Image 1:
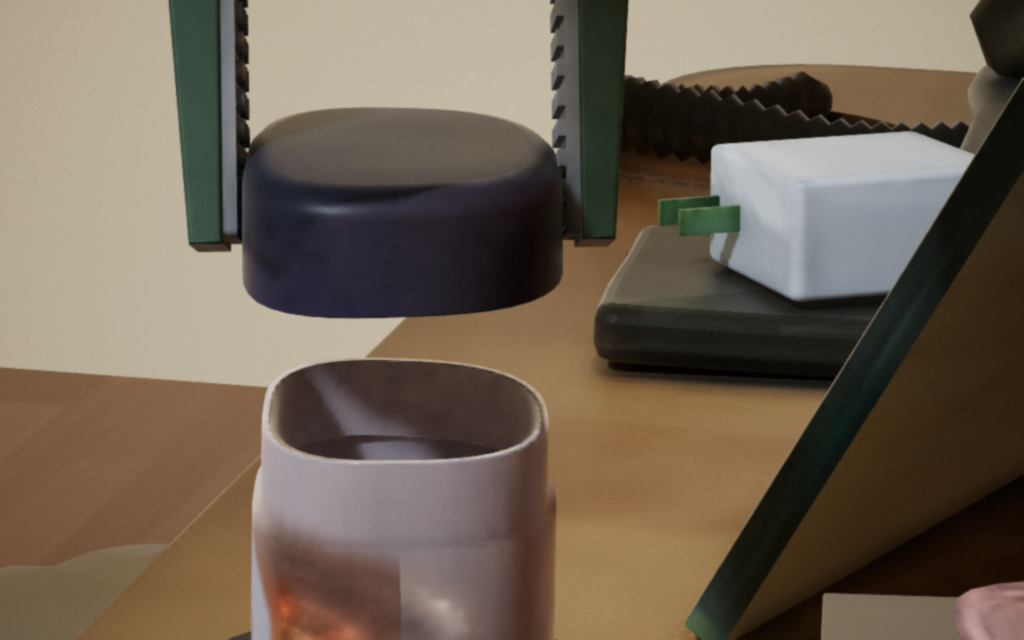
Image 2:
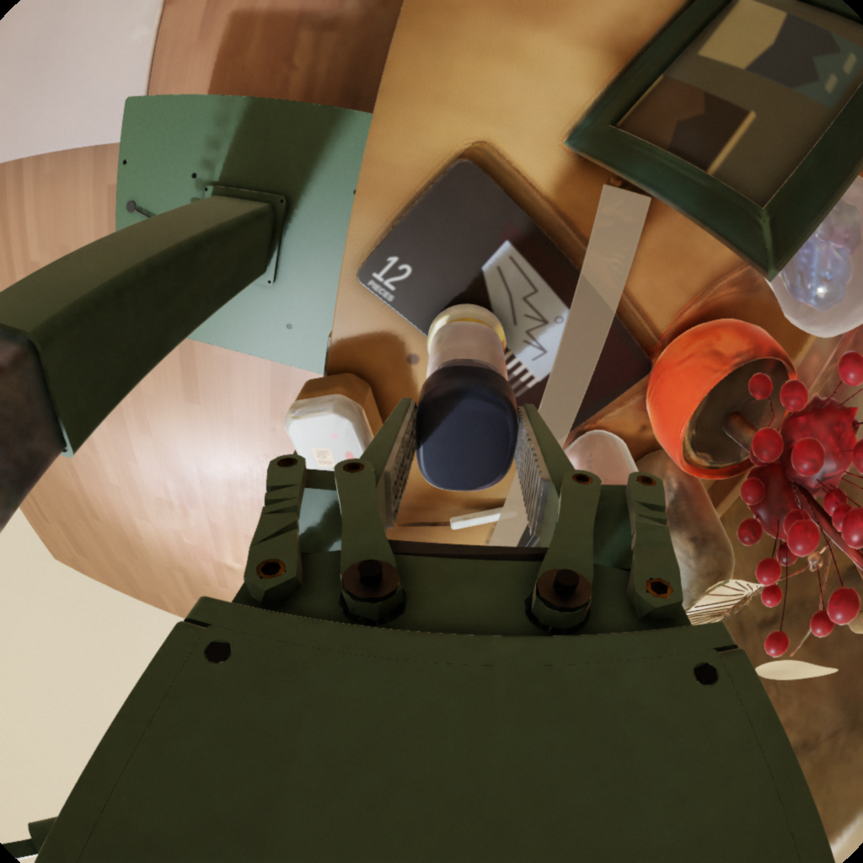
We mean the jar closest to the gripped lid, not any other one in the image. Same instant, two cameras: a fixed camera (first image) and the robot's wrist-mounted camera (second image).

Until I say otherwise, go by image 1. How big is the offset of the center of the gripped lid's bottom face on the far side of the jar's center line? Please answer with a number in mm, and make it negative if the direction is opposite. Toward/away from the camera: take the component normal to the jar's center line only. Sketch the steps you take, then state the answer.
Image 1: leading end at (403, 265), jar at (405, 407)
Image 2: leading end at (466, 422), jar at (466, 405)
Let g be the gap along the axis, d the offset away from image 1's camera, and s the offset to the right in image 1
s ≈ -0.5 mm
In image 1 it looks 20.2 mm out along the axis: 0.96 g + 0.27 d = 20.2
In image 2 it looks 7.9 mm out along the axis: 0.57 g - 0.82 d + 0.05 s = 7.9
Solving: g = 19.9 mm, d = 4.2 mm
Answer: 4.2

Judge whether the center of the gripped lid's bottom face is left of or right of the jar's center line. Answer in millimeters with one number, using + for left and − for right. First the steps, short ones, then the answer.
Leading end at (403, 265), jar at (405, 407)
Gap along the axis ≈ 19.8 mm
Pushed straight on, it lands at (402, 399)
Its miss has a component of 3.4 px left
Scale that way ≈ 6.99 px/mm
Offset = 3.4 / 6.99 = 0.5 mm
Answer: 0.5

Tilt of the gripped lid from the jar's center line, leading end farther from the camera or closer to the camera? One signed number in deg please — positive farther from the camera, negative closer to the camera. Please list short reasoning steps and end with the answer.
If it were straight, the gripped lid would be seen about 76° from end-on
It's seen about 76° from end-on
Its tail end leans 76 - 76 = 0°
Answer: 0
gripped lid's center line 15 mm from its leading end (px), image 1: (403, 162)
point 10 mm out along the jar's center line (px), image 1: (406, 339)
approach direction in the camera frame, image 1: [-0.01, 0.97, 0.25]
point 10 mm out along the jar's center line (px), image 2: (467, 417)
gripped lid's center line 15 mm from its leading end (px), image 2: (466, 443)
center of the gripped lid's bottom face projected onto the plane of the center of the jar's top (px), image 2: (466, 398)
